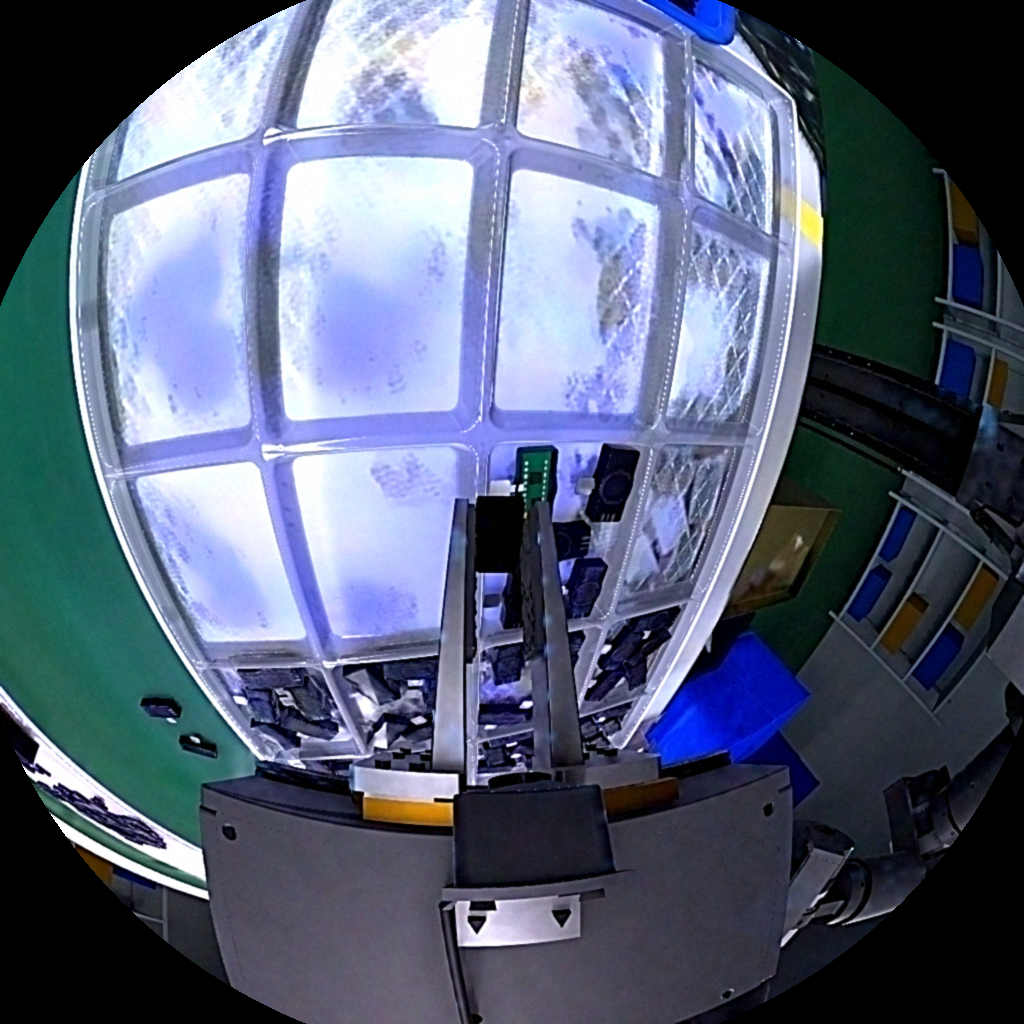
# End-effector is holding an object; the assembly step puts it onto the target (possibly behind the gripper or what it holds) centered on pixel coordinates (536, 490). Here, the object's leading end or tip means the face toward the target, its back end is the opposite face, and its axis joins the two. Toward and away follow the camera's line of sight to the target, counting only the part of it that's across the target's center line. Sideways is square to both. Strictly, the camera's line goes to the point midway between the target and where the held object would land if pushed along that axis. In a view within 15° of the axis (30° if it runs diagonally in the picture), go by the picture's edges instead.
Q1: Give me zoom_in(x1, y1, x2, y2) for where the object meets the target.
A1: zoom_in(340, 350, 600, 610)
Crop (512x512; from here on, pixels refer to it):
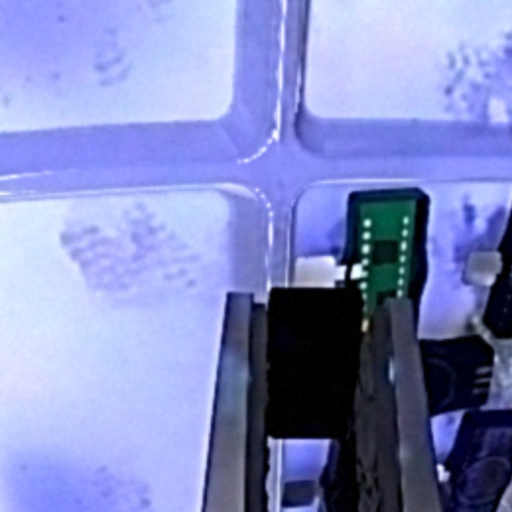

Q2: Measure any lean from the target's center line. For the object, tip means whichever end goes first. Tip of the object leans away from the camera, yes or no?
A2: No

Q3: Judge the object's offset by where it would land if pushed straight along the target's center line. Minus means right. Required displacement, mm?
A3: -20.2 mm

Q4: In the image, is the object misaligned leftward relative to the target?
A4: Yes

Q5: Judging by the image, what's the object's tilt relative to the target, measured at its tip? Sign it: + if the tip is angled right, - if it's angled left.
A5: 16°

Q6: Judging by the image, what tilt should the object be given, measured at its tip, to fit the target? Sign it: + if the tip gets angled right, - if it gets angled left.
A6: -16°

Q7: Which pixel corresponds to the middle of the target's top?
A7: [387, 276]

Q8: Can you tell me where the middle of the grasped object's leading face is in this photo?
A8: [311, 365]

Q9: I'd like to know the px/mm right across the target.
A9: 5.2

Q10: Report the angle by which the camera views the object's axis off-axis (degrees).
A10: 43

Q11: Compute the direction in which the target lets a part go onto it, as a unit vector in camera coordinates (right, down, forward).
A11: [-0.29, -0.48, 0.83]

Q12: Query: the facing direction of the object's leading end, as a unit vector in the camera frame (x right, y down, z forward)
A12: [-0.06, -0.63, 0.77]

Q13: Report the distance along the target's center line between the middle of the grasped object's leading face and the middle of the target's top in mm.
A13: 17.1 mm

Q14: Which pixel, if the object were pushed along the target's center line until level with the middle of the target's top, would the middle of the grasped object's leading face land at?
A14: [288, 317]
